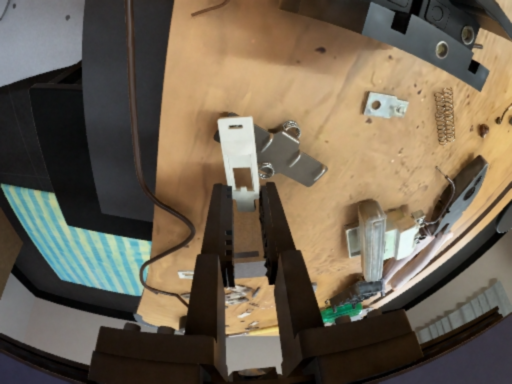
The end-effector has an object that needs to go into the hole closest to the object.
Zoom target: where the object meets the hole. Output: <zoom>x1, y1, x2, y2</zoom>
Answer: <zoom>140, 80, 370, 310</zoom>
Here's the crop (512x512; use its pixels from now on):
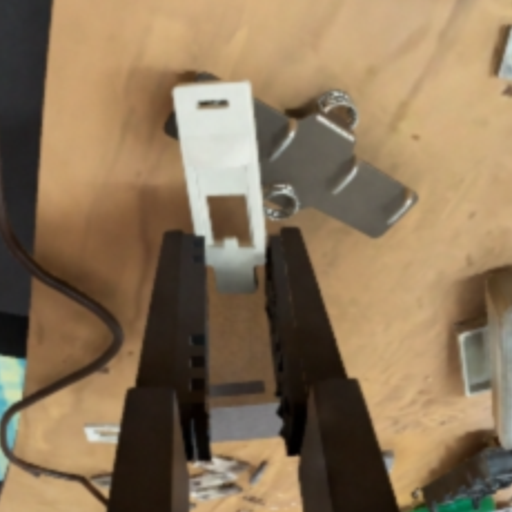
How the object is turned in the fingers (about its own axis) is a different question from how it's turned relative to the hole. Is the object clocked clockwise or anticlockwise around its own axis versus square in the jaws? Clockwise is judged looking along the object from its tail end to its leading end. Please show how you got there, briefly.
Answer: Across its leading end, its midline runs from [217, 290] to [258, 290]
Square in the fingers, that would run from [217, 292] to [258, 288]
So it's rolled about 13° clockwise
=> Clockwise
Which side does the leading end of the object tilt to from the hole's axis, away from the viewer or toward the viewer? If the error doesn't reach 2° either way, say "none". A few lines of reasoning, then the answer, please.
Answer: Leading end at [237, 290]
30 mm back along its center line: [217, 137]
If it were straight, that would be at [221, 158]
The difference has a component of 26.4 px away from the viewer
At about 3.5 px/mm, that's 26.4 / 3.5 = 7.5 mm
Its tail end leans asin(7.5 / 30) = 14° that way, so its leading end points toward the viewer
=> Toward
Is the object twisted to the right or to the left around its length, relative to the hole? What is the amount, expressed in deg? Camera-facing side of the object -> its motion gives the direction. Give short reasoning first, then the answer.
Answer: Across its leading end, its midline runs from [217, 290] to [258, 290]
Matched to the hole, that would run from [217, 292] to [258, 288]
So it's rolled about 12° to the left
=> Left, 12°
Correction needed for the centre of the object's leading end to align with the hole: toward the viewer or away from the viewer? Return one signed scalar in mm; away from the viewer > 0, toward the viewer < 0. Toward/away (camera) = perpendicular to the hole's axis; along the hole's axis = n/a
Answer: -9.1
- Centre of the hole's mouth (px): [232, 389]
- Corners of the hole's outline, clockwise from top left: [201, 385], [264, 380], [265, 392], [201, 398]
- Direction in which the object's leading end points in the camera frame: [0.09, 0.86, 0.50]
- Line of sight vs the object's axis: 56°
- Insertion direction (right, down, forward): [0.06, 0.71, 0.70]
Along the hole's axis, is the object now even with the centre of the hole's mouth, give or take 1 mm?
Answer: No
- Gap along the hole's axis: 19.8 mm
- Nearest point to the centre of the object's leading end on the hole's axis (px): [222, 331]
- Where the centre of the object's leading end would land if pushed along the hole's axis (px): [245, 351]
